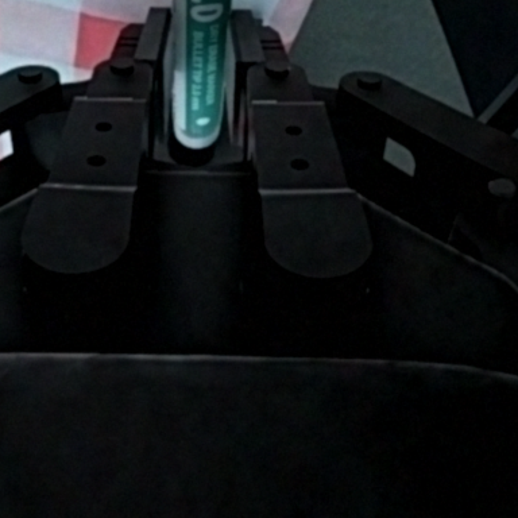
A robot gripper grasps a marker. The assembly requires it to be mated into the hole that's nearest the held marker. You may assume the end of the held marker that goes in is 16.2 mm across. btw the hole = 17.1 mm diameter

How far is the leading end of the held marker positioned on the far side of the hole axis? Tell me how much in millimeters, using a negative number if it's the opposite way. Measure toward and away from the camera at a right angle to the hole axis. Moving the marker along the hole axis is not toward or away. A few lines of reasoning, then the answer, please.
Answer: Leading end at [196, 131], hole at [191, 145]
Gap along the axis ≈ 2.4 mm
Pushed straight in, it lands at [196, 134]
Its miss has a component of 11.2 px away from the camera
Scale that way ≈ 2.4 px/mm
Offset = 11.2 / 2.4 = 4.7 mm
=> +4.7
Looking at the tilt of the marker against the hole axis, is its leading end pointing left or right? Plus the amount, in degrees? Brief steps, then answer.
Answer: Leading end at [196, 131]
50 mm back along its center line: [200, 39]
If it were straight, that would be at [200, 39]
The difference has a component of 0.3 px left
At about 3.53 px/mm, that's 0.3 / 3.53 = 0.1 mm
Its back end leans asin(0.1 / 50) = 0° that way
=> 0°
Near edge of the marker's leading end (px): [196, 149]
